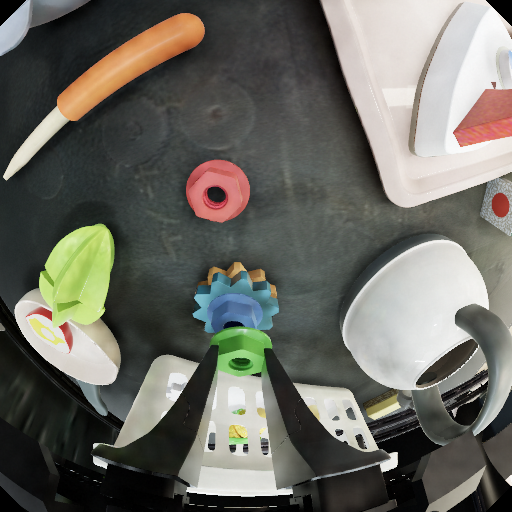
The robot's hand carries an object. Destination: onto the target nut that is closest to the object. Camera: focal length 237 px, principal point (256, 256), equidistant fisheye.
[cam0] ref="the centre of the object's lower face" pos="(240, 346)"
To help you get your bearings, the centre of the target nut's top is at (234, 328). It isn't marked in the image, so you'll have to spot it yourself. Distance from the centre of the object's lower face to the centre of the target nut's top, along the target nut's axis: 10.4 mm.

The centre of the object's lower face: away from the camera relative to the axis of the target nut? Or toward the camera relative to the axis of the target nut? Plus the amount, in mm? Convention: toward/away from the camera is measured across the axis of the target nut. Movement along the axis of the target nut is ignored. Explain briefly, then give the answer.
Leading end at (240, 346), target nut at (234, 328)
Gap along the axis ≈ 10.4 mm
Pushed straight on, it lands at (241, 332)
Its miss has a component of 3.1 px away from the camera
Scale that way ≈ 1.12 px/mm
Offset = 3.1 / 1.12 = 2.8 mm
=> away, 2.8 mm

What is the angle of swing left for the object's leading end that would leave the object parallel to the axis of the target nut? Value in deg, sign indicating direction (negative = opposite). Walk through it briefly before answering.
Leading end at (240, 346)
10 mm back along its center line: (240, 361)
If it were straight, that would be at (240, 361)
The difference has a component of 0.2 px right
At about 1.93 px/mm, that's 0.2 / 1.93 = 0.1 mm
Its tail end leans asin(0.1 / 10) = 1° that way, so its leading end points left
=> -1
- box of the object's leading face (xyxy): [209, 325, 271, 362]
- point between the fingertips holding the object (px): (237, 352)
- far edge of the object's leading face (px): (240, 362)
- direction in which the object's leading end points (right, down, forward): [-0.04, -0.52, 0.85]
